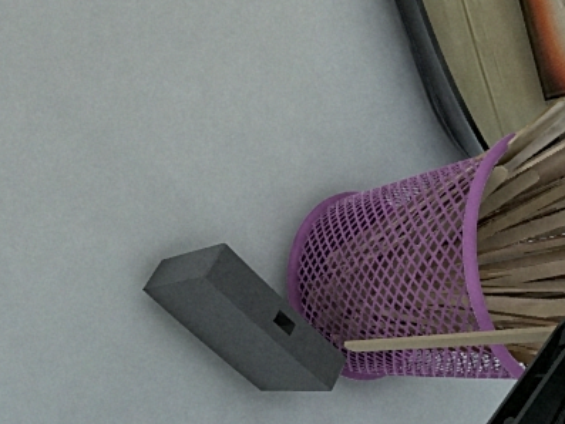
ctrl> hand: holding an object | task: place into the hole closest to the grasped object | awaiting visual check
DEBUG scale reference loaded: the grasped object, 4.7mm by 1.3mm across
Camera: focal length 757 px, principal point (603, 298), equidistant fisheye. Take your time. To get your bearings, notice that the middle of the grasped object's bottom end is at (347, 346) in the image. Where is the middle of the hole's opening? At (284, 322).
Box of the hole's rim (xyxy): [272, 309, 296, 336]
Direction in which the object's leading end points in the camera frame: [-0.81, 0.08, 0.58]
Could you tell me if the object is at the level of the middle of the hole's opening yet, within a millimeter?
No
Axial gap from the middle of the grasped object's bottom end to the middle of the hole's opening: 23.5 mm
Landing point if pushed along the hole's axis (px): (301, 349)
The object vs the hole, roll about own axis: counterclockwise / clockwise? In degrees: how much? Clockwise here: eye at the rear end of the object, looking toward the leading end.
Can't tell exactly from this view: probably between 12° clockwise and 17° counterclockwise. A closer look or another angle would help.
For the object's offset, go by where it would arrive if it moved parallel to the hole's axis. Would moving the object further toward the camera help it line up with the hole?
Yes
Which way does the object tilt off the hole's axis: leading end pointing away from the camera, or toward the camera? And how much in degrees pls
Away, 6°
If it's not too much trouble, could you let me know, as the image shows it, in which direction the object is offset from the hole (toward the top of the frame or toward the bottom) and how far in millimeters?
Toward the bottom of the frame, 8.9 mm
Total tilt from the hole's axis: 6°
